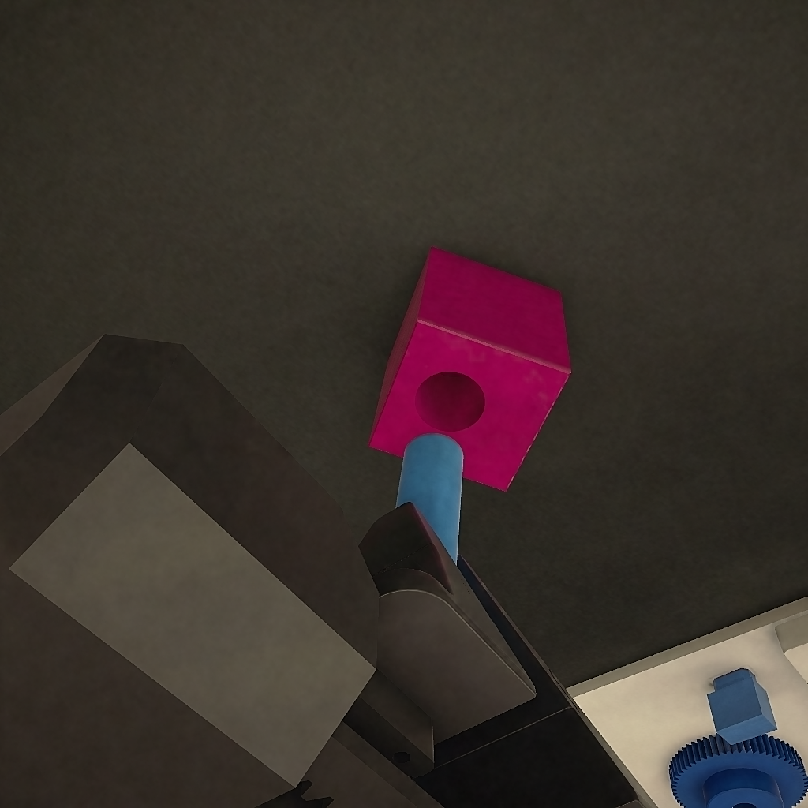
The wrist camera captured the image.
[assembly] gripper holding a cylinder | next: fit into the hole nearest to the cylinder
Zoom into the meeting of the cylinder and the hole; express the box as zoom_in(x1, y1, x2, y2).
zoom_in(340, 330, 540, 530)
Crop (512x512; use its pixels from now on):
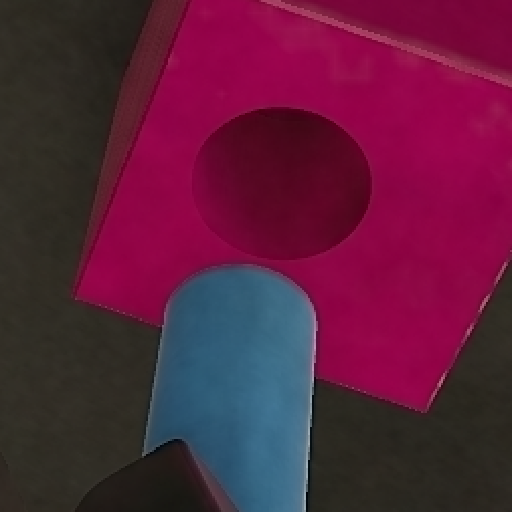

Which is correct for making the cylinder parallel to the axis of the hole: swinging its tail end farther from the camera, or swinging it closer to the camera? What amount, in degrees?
closer, 1.2°

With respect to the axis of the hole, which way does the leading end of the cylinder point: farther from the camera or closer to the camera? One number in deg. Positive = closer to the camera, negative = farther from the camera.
+1.2

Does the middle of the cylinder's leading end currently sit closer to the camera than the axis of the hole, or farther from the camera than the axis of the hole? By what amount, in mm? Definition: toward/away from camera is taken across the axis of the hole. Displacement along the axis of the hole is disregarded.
farther, 2.6 mm

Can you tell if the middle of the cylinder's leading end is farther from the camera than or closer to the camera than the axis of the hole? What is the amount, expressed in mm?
farther, 2.6 mm

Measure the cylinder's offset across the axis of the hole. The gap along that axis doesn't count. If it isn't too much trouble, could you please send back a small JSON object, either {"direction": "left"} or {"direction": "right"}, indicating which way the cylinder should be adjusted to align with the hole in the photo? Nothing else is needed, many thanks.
{"direction": "right"}

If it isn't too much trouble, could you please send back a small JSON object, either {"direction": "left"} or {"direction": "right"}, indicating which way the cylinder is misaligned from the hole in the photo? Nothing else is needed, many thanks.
{"direction": "left"}

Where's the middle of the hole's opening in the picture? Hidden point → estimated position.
[281, 185]

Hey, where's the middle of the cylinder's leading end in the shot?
[240, 321]

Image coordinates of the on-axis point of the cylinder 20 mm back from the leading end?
[226, 450]

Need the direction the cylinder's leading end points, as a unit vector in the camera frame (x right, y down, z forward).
[0.10, -0.58, 0.81]

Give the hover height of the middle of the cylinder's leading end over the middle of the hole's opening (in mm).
22.5 mm

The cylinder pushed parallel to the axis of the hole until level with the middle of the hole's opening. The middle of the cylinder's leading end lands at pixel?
[255, 201]
